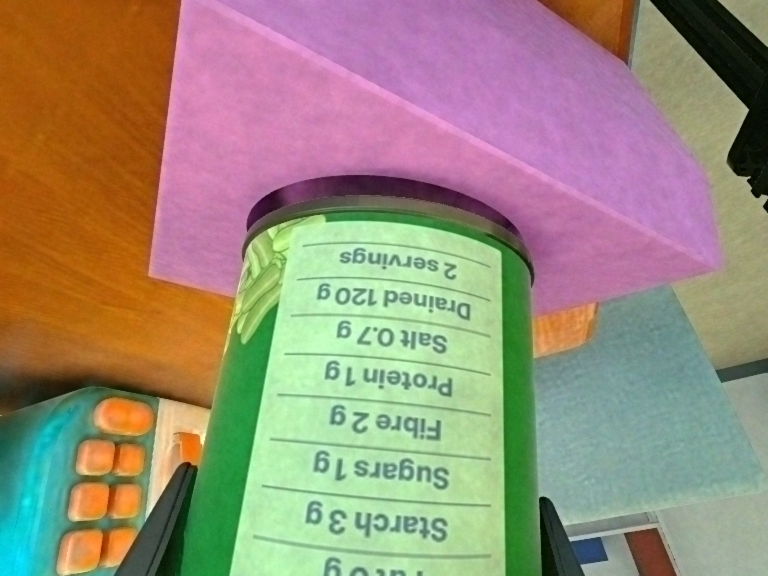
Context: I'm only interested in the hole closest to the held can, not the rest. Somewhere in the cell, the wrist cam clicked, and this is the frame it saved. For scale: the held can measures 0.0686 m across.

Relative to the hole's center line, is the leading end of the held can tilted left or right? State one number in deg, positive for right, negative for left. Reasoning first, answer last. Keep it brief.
Leading end at (387, 272)
50 mm back along its center line: (367, 495)
If it were straight, that would be at (362, 494)
The difference has a component of 5.0 px right
At about 4.86 px/mm, that's 5.0 / 4.86 = 1.0 mm
Its tail end leans asin(1.0 / 50) = 1° that way, so its leading end points left
So: -1

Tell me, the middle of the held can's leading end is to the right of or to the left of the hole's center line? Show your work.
Leading end at (387, 272), hole at (384, 256)
Gap along the axis ≈ 6.5 mm
Pushed straight in, it lands at (390, 248)
Its miss has a component of 4.5 px right
Scale that way ≈ 3.88 px/mm
Offset = 4.5 / 3.88 = 1.2 mm
So: Right

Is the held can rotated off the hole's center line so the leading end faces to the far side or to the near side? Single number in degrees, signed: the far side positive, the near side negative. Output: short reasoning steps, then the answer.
If it were straight, the held can would be seen about 67° from end-on
It's seen about 67° from end-on
Its tail end leans 67 - 67 = 0°
So: 0

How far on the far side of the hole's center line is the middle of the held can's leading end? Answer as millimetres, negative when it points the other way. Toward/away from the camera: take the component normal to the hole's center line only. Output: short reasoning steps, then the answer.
Leading end at (387, 272), hole at (384, 256)
Gap along the axis ≈ 6.5 mm
Pushed straight in, it lands at (390, 248)
Its miss has a component of 8.6 px to the near side
Scale that way ≈ 1.67 px/mm
Offset = 8.6 / 1.67 = 5.1 mm
So: -5.1
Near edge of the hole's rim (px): (392, 176)
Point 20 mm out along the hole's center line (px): (376, 329)
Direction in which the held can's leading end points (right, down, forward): [0.09, -0.93, 0.35]
